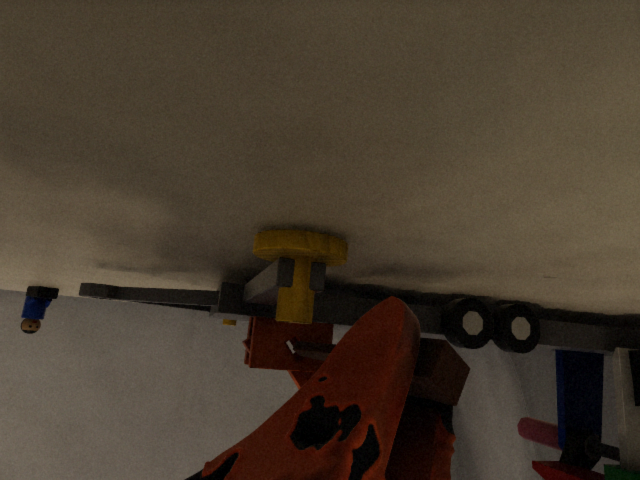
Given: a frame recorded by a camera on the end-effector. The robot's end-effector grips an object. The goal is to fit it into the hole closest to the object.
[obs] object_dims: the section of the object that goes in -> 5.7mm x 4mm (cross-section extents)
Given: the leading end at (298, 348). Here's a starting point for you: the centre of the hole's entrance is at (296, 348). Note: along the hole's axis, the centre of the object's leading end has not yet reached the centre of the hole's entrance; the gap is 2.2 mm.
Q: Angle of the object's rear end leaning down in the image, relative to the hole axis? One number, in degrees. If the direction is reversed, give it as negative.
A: 4
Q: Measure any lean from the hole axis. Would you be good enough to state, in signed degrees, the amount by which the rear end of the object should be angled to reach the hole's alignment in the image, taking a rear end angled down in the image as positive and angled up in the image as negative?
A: -4°
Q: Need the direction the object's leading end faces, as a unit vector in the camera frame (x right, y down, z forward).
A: [-0.61, 0.10, 0.78]
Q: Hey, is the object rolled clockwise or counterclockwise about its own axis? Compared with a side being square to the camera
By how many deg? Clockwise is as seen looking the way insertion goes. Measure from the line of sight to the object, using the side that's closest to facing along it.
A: Clockwise, 27 degrees
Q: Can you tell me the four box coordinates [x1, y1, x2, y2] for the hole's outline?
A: [285, 335, 307, 361]
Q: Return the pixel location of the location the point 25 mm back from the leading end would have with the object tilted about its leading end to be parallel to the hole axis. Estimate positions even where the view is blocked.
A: (314, 350)
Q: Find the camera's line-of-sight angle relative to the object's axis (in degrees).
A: 35 degrees
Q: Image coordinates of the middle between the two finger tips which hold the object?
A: (399, 357)
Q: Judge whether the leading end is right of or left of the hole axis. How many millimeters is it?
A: Right, 0.2 mm
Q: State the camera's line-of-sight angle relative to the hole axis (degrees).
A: 13 degrees
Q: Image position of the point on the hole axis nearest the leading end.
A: (297, 348)
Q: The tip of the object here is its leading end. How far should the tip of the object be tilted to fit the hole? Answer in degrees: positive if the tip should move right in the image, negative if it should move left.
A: +22°
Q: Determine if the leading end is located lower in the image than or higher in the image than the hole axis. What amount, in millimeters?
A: Higher, 0.2 mm
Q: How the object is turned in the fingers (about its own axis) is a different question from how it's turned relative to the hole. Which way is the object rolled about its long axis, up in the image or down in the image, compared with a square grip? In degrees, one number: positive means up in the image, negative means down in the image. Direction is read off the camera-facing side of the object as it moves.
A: -1
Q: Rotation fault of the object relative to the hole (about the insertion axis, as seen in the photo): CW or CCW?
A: CCW
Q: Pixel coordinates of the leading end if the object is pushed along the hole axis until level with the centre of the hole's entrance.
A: (297, 348)
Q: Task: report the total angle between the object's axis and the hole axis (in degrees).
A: 23 degrees
